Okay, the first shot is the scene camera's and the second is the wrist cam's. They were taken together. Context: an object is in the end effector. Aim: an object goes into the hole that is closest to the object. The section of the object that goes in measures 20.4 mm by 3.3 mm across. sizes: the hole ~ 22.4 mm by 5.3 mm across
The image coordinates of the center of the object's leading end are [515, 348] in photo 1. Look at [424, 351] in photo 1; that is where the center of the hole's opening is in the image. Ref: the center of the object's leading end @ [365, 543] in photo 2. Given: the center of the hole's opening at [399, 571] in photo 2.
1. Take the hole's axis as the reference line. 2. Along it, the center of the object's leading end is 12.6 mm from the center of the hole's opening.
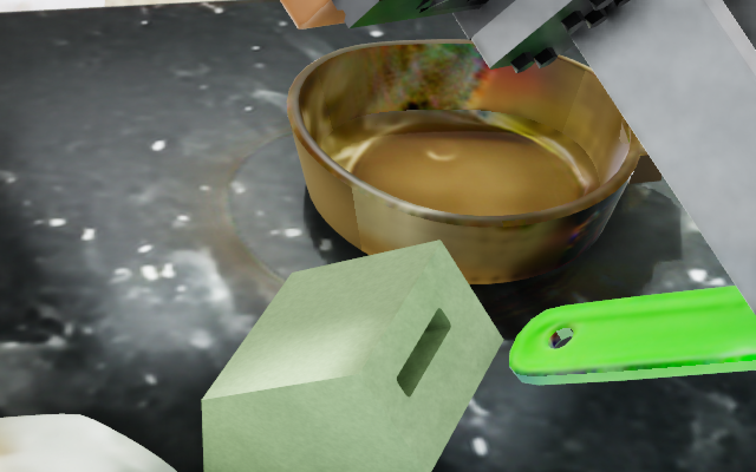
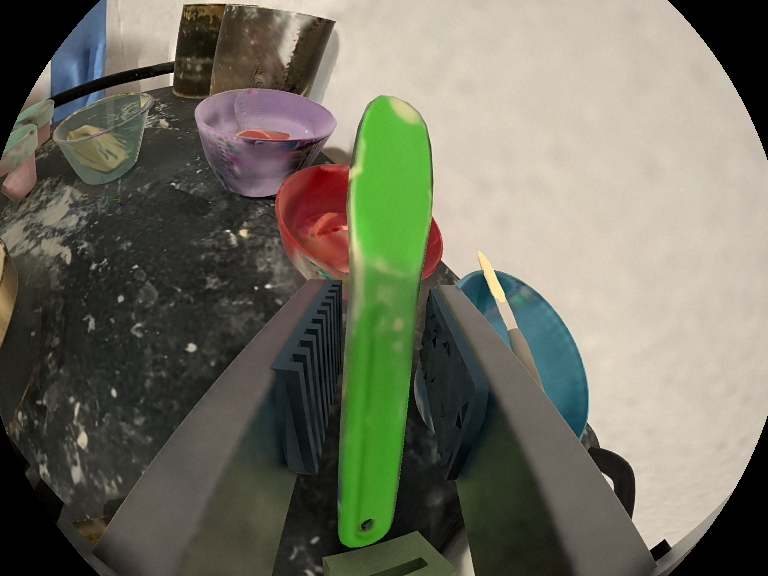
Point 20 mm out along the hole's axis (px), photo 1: [505, 337]
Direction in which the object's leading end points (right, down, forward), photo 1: [-0.78, 0.12, 0.62]
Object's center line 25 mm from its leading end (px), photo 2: [369, 492]
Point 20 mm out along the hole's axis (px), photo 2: [406, 541]
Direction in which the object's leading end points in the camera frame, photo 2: [-0.08, 0.99, -0.09]
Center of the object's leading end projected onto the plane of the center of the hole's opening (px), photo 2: [363, 561]
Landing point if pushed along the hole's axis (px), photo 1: [465, 356]
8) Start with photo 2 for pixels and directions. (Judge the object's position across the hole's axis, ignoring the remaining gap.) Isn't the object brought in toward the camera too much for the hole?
No
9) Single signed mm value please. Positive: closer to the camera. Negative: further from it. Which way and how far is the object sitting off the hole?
-2.9
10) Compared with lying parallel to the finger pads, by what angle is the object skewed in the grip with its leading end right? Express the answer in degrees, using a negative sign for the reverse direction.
-2
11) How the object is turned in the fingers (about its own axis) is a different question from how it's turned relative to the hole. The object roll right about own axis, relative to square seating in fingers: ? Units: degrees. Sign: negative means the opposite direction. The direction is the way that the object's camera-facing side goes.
33
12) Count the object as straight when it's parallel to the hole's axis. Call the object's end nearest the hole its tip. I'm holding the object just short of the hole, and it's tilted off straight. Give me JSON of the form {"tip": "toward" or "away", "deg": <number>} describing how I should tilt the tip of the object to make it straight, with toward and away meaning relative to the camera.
{"tip": "away", "deg": 3}
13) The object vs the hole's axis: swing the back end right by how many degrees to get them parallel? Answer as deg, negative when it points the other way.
0
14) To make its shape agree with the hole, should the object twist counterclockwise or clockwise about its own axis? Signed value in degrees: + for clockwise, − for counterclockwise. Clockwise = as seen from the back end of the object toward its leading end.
5
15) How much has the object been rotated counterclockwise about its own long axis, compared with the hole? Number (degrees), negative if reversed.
5
